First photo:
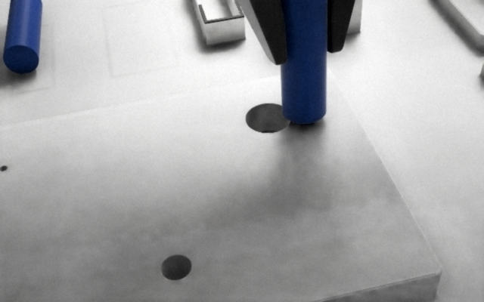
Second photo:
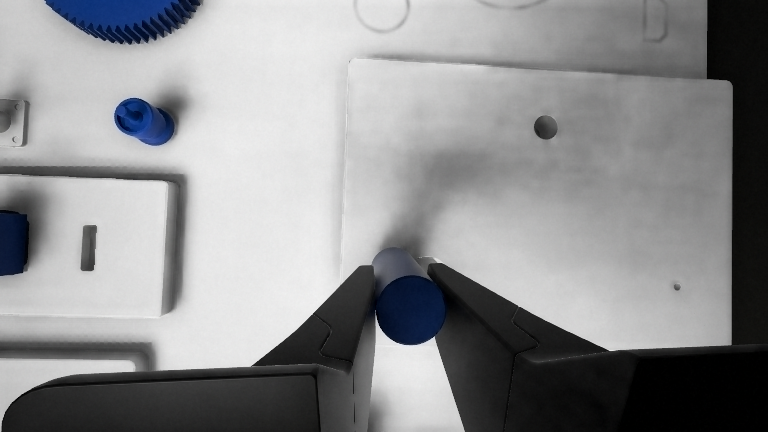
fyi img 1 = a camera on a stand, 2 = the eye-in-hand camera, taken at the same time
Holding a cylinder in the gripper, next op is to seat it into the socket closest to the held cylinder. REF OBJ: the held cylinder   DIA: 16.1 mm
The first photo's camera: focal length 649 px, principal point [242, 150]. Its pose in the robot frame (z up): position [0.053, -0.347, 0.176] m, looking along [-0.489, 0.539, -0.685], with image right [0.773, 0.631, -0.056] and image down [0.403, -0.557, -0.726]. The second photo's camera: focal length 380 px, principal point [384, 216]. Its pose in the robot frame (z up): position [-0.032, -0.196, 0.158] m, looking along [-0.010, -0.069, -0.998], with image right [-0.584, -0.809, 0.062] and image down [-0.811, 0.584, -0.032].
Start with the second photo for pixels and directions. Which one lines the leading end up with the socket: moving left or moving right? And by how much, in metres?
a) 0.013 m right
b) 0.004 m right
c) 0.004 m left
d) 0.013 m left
a
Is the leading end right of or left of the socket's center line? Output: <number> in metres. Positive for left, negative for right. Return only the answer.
0.013
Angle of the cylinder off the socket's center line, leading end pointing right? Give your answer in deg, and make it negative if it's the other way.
0
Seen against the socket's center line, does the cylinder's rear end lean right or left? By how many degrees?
0°
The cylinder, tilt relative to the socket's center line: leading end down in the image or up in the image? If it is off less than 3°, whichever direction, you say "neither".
up
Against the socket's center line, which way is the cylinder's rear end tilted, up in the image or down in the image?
down
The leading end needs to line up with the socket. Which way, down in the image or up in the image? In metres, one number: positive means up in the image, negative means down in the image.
-0.004
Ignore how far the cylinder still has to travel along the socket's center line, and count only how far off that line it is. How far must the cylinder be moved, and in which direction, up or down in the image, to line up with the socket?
4 mm down
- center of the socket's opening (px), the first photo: [268, 117]
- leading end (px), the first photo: [304, 111]
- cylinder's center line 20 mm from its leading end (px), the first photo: [303, 64]
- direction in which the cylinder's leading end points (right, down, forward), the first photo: [0.08, 0.78, 0.63]
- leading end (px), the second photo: [393, 269]
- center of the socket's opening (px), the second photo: [426, 279]
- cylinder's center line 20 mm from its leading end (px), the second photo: [398, 282]
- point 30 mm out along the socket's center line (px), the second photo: [445, 293]
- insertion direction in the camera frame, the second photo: [-0.06, 0.03, 1.00]
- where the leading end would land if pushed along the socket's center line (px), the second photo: [392, 268]
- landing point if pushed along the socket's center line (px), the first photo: [304, 117]
